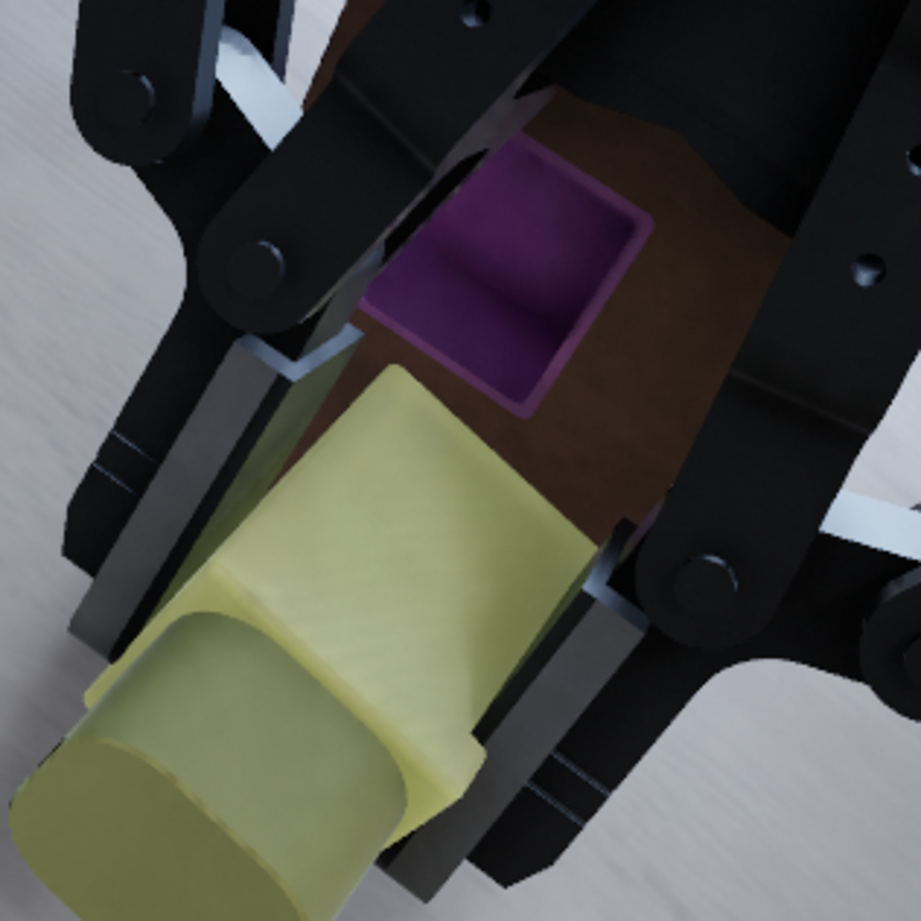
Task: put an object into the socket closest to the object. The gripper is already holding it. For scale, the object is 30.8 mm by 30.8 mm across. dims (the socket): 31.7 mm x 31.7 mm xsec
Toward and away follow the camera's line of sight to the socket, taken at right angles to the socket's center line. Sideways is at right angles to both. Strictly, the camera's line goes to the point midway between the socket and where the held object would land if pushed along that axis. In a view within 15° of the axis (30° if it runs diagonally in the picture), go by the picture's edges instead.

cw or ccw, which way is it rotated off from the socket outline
cw

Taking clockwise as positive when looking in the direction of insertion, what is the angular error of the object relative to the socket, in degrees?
11°

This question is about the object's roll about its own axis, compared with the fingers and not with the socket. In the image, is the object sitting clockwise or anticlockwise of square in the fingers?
clockwise

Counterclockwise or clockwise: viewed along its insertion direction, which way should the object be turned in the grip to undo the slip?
It should be turned counterclockwise in the grip.

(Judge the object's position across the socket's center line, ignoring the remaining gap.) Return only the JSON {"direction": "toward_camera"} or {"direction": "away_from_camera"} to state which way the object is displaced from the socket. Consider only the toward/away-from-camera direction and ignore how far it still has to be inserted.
{"direction": "away_from_camera"}

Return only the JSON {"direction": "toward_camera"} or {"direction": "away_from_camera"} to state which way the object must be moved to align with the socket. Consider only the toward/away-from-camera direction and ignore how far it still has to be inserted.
{"direction": "toward_camera"}

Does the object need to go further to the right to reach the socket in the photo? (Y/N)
N

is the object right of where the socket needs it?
yes
